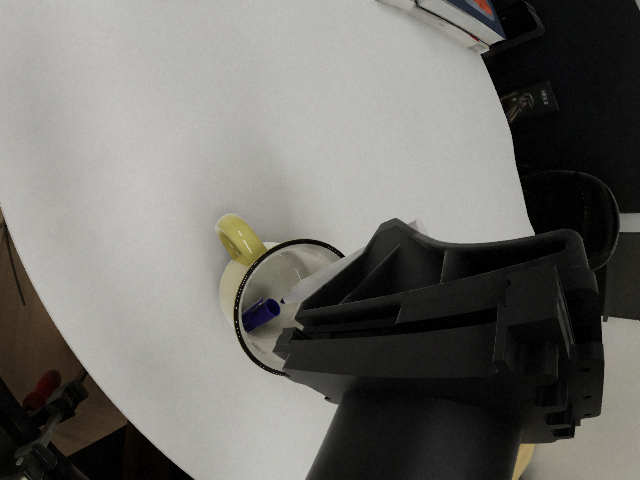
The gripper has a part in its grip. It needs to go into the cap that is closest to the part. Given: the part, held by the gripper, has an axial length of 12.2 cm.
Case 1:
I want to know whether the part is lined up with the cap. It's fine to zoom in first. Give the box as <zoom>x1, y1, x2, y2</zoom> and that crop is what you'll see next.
<zoom>220, 270, 320, 370</zoom>
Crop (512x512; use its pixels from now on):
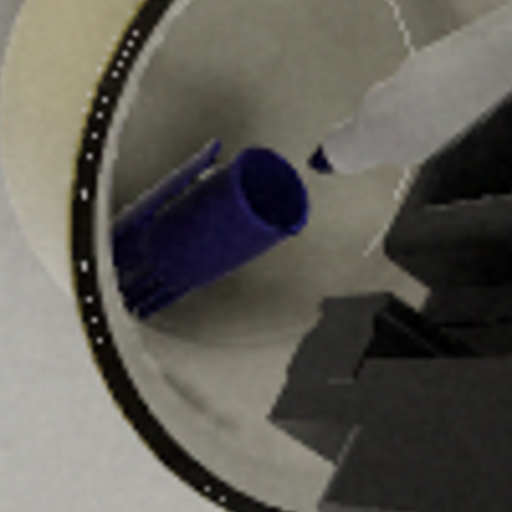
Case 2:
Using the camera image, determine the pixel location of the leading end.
[311, 166]
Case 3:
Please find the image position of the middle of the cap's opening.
[272, 190]
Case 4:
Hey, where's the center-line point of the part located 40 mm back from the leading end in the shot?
[495, 75]
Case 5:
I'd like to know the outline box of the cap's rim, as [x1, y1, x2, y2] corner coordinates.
[239, 152, 304, 228]
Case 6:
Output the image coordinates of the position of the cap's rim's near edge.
[248, 205]
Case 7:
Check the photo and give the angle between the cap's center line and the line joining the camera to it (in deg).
49°
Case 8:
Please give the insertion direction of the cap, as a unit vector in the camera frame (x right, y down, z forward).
[-0.71, 0.55, 0.44]
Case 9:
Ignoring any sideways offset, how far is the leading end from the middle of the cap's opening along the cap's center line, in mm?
13.1 mm
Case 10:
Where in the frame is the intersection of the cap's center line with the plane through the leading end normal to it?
[326, 154]
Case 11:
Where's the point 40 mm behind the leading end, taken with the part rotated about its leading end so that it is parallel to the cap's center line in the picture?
[502, 37]
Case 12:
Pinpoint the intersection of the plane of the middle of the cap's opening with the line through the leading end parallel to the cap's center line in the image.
[257, 202]
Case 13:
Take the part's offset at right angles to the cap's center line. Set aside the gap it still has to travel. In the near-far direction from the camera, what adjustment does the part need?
Move it farther from the camera.
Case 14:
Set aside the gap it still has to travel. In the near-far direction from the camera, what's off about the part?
It's too near the camera.
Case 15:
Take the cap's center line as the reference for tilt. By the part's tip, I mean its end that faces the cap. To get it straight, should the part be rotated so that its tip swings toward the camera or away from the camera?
Toward the camera
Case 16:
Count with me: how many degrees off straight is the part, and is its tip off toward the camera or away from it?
9 degrees, away from the camera.
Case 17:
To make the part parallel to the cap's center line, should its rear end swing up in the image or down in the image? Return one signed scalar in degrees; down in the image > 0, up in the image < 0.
-5
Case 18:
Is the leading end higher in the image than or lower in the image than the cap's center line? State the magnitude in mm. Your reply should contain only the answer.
lower, 0.3 mm
